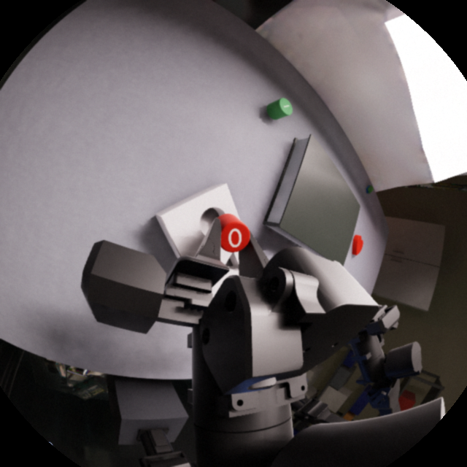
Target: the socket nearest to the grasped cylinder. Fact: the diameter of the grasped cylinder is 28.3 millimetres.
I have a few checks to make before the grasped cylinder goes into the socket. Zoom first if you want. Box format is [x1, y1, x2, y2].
[170, 170, 270, 270]
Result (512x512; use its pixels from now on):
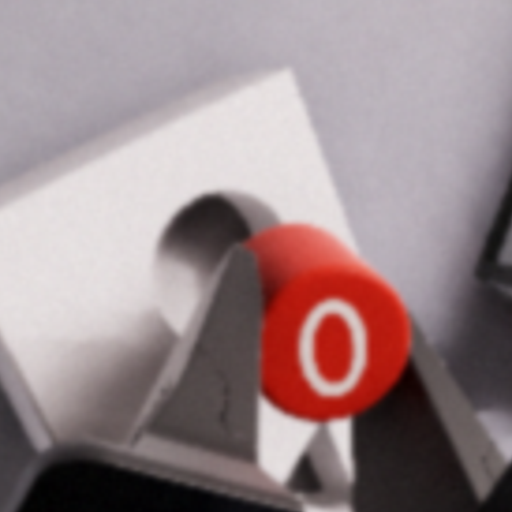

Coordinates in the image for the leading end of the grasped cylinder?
[288, 293]

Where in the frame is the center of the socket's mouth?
[225, 270]

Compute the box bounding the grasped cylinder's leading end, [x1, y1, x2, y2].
[216, 221, 358, 361]

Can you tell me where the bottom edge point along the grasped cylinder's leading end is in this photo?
[266, 359]

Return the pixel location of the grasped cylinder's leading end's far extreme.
[353, 312]

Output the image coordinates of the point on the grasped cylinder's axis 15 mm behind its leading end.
[310, 320]

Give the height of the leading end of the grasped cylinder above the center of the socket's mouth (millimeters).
13.8

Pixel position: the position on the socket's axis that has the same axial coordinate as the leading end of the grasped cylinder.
[258, 278]

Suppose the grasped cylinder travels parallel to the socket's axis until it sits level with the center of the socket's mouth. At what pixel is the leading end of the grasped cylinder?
[254, 284]

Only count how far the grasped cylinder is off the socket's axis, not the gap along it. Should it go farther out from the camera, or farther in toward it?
Farther in toward the camera, 7.2 mm.

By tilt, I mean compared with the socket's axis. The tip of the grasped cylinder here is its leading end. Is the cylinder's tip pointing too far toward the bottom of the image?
No

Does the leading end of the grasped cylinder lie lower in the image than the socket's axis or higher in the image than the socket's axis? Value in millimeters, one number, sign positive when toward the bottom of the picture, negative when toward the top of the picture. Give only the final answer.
1.4

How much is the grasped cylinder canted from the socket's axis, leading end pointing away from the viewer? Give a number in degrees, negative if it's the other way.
11

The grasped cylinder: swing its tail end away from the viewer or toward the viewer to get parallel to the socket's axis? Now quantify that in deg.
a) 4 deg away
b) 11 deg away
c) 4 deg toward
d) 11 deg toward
b

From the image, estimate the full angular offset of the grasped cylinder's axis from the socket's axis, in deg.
18
